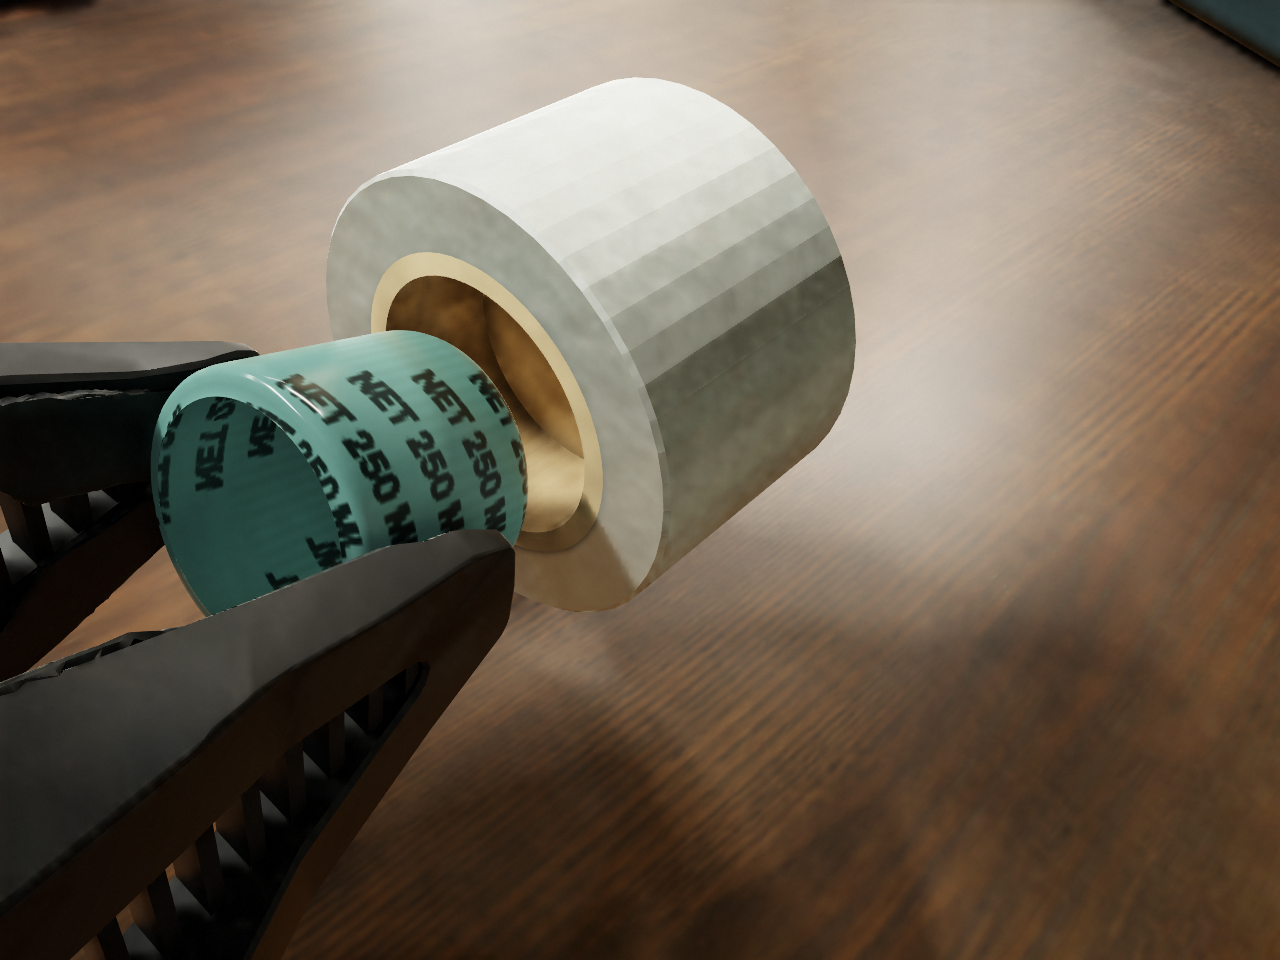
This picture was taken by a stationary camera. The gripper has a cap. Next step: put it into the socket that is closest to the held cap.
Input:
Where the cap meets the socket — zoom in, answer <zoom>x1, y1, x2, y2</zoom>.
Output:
<zoom>200, 160, 700, 660</zoom>
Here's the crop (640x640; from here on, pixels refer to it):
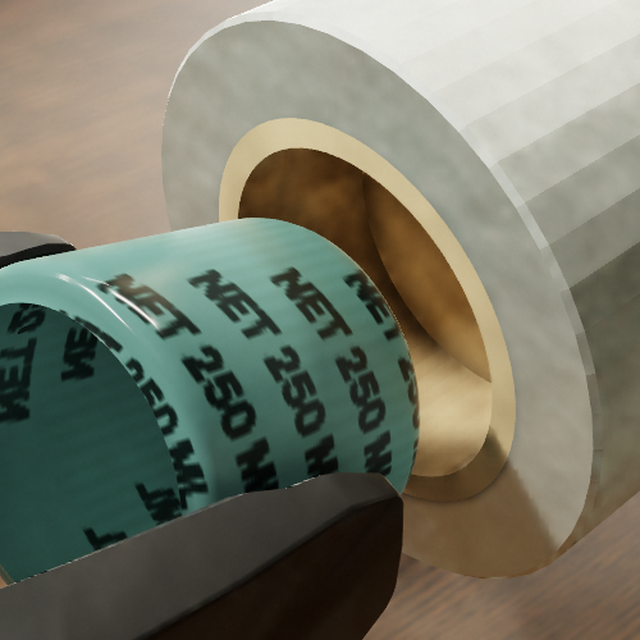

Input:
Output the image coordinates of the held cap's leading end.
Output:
(300, 378)

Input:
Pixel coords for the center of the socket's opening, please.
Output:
(358, 319)

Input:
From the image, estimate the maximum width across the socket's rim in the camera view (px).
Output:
367

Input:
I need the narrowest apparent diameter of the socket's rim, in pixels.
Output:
193

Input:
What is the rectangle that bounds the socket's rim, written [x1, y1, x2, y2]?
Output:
[238, 148, 492, 476]

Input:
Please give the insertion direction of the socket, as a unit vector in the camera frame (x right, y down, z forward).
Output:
[0.65, -0.48, 0.59]

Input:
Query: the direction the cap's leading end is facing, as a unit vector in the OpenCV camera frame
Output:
[0.54, -0.28, 0.80]

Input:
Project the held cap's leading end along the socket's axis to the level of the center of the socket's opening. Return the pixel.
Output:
(350, 347)

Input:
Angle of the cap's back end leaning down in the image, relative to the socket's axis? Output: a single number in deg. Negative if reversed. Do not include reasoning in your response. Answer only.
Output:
-8

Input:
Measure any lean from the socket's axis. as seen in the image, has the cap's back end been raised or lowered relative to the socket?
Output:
it's been raised.

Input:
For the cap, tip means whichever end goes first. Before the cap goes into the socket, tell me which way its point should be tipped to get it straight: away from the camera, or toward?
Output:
Toward

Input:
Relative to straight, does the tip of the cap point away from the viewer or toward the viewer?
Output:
away

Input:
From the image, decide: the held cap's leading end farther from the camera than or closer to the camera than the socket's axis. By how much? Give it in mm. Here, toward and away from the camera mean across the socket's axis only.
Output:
4.0 mm farther

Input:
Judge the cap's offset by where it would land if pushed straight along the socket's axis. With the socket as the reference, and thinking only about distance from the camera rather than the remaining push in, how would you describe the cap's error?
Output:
Further from the camera than the target
